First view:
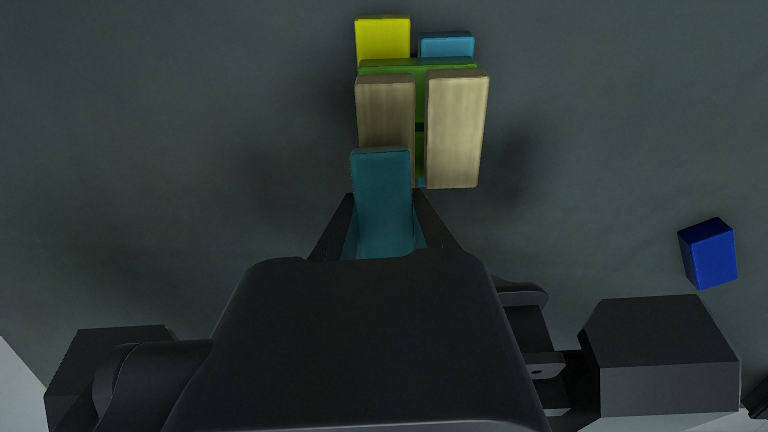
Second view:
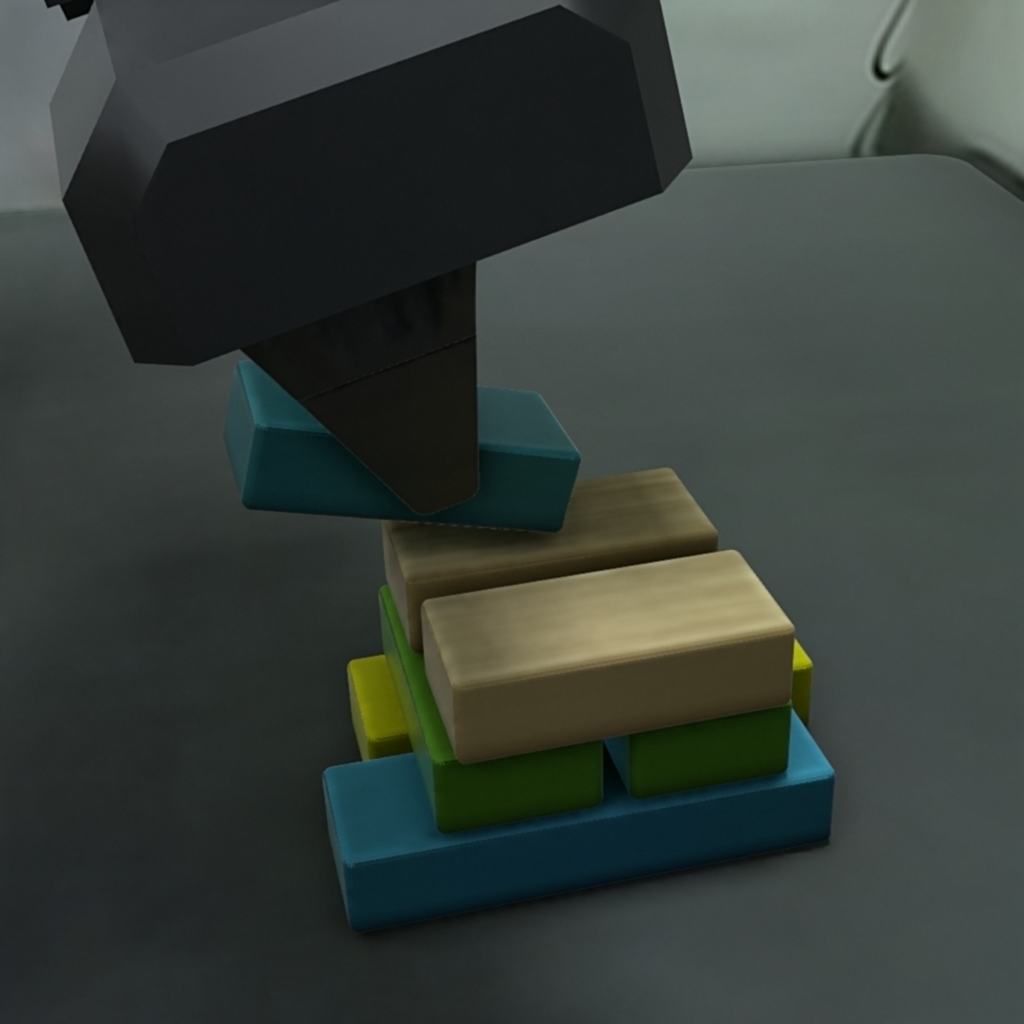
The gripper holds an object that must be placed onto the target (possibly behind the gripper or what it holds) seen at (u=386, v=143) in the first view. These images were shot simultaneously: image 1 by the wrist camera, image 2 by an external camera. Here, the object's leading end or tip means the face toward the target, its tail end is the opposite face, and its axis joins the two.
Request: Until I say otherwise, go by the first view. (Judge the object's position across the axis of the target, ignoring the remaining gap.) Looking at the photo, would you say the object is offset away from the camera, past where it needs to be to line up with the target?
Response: Yes
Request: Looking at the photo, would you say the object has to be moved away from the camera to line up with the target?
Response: No
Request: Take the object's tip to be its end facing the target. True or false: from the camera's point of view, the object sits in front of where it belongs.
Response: False
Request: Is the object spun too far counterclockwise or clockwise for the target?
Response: Counterclockwise
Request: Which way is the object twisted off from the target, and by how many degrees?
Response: Counterclockwise, 2°
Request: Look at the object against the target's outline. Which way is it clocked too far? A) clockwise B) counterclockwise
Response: B
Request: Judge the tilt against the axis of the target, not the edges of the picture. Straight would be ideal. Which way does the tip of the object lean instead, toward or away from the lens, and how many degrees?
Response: Away from the lens, 16°
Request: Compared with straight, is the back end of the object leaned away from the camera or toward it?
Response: Toward the camera
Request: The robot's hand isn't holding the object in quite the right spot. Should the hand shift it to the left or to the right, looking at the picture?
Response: It should shift it to the right.
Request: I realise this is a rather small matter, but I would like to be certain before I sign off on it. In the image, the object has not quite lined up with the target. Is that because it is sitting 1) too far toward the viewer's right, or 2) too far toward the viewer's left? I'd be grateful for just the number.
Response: 2
